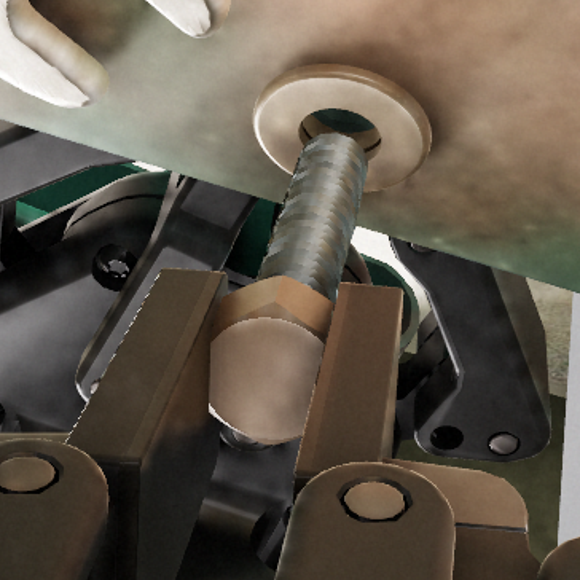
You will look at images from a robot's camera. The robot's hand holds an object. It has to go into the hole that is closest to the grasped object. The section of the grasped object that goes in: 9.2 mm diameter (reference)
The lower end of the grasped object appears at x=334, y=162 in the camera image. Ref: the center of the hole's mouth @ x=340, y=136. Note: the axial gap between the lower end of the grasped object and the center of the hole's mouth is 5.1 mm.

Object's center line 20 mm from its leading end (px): x=310, y=242
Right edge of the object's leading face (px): x=368, y=170
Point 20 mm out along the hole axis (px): x=311, y=259
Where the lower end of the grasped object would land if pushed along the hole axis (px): x=340, y=132
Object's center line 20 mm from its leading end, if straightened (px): x=303, y=291
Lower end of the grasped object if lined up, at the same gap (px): x=333, y=165

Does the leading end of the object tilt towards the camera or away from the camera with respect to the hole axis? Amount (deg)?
22° away

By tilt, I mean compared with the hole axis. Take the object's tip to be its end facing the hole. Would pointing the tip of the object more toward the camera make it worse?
No

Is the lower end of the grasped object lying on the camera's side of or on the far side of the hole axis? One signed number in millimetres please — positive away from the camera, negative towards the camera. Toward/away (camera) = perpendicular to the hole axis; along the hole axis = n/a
-0.7
